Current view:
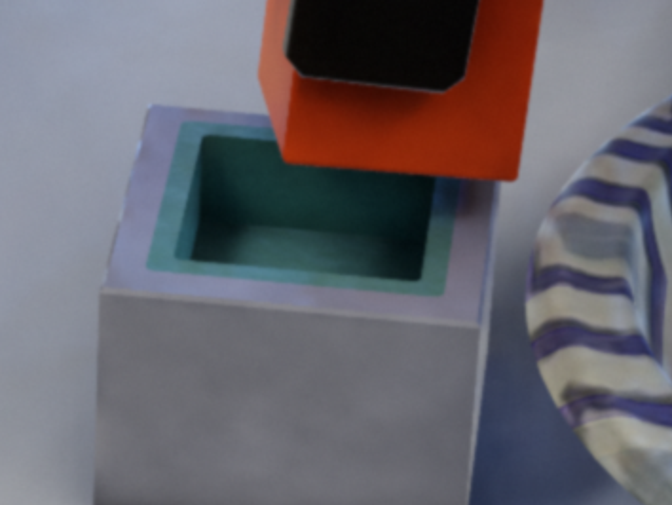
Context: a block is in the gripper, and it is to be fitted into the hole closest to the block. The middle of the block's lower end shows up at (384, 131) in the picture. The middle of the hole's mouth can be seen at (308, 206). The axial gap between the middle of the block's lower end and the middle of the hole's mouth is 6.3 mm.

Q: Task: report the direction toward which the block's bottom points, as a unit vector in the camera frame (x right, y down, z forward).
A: [-0.13, 0.92, 0.38]
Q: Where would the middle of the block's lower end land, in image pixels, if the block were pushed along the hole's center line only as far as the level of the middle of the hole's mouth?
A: (381, 174)
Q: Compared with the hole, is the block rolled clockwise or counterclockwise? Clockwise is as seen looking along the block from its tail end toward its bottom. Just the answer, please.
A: Counterclockwise
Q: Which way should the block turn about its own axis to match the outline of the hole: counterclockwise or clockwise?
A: Clockwise
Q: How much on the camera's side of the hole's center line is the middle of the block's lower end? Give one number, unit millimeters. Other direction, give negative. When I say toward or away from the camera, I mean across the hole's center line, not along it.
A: -8.9
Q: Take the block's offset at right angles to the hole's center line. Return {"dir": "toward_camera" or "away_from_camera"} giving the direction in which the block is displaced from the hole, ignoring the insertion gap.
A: {"dir": "away_from_camera"}
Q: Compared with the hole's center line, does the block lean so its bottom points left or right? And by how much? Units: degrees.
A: Left, 4°
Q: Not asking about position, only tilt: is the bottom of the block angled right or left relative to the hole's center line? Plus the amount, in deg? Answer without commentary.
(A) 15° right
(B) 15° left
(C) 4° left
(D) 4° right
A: C
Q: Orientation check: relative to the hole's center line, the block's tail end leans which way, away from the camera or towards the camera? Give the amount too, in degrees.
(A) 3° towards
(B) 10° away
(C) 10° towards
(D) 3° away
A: B
